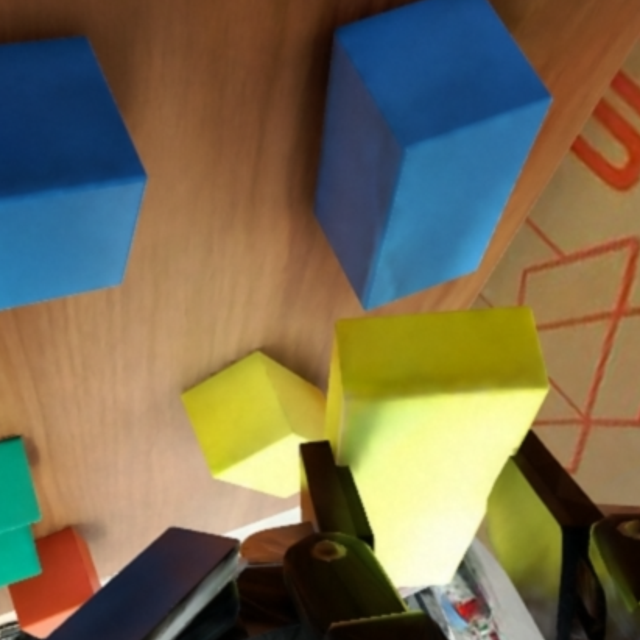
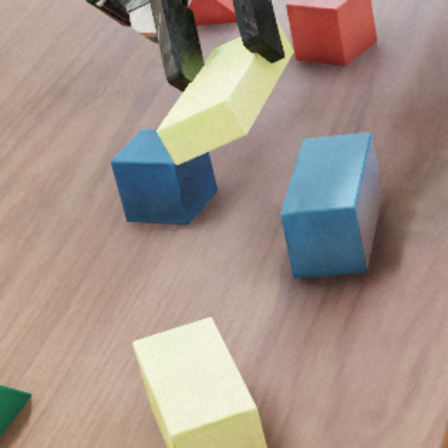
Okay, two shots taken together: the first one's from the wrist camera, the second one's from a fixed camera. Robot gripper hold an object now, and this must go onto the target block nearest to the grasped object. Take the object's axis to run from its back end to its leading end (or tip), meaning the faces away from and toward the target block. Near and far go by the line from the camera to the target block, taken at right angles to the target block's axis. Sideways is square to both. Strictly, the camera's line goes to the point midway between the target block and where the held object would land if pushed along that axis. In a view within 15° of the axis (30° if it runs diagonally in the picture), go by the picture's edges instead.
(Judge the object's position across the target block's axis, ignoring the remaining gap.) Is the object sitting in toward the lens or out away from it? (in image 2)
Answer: in
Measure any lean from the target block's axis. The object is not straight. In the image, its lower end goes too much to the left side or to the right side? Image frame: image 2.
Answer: right
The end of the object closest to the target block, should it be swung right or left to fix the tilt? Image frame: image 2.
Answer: It should be swung left.
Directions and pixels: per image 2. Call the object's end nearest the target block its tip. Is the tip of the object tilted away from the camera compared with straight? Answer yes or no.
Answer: no
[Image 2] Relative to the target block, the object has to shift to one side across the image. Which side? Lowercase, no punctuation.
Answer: right
